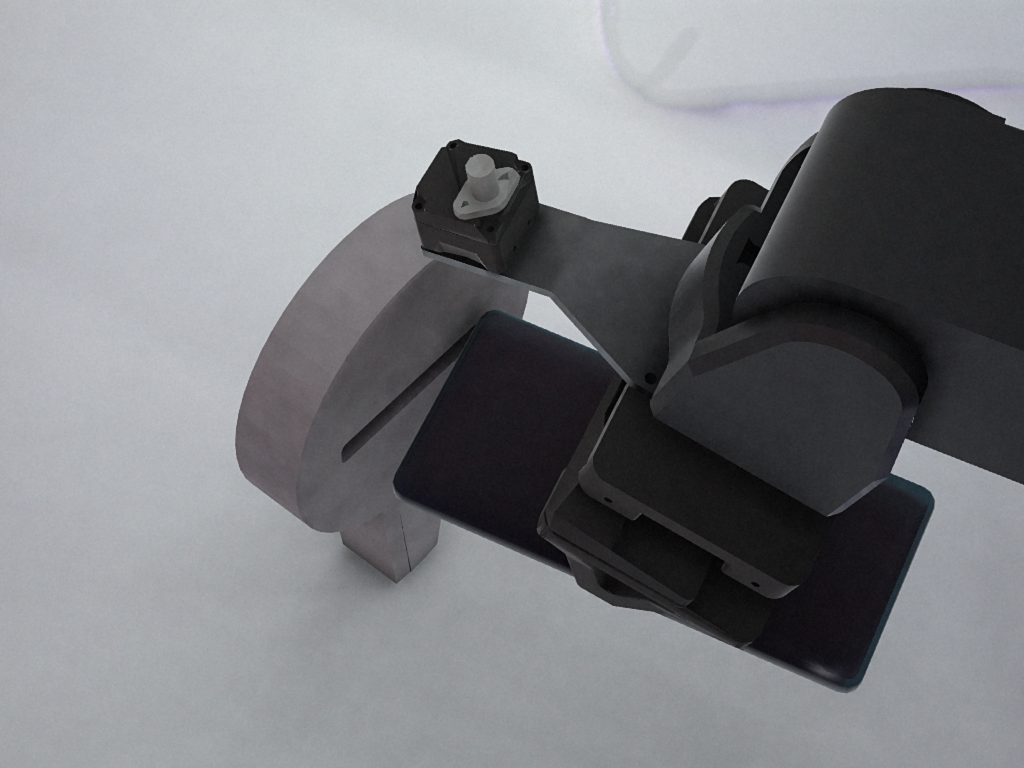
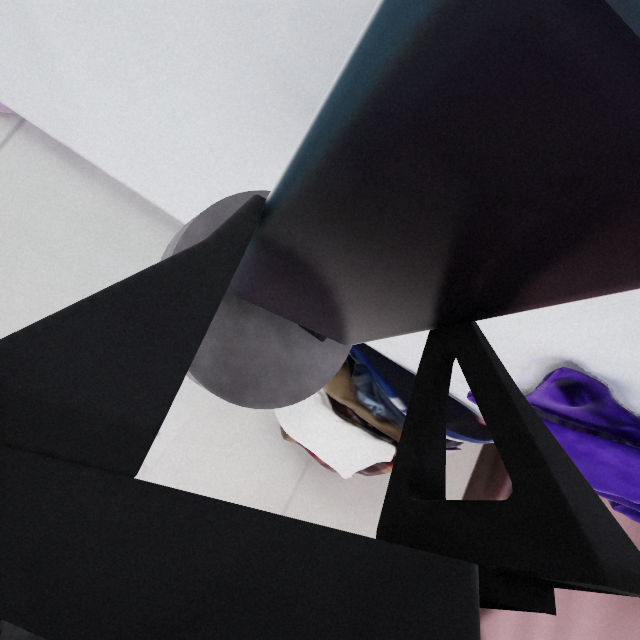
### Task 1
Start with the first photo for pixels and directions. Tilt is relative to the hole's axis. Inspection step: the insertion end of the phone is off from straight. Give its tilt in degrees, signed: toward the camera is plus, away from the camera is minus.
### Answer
10°
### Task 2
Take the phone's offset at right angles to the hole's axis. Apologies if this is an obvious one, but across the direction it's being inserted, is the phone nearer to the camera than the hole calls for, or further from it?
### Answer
nearer
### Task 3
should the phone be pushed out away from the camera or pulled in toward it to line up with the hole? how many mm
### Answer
pushed out away from the camera, 5.8 mm
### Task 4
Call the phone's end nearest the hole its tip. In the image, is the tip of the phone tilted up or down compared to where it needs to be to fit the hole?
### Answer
down
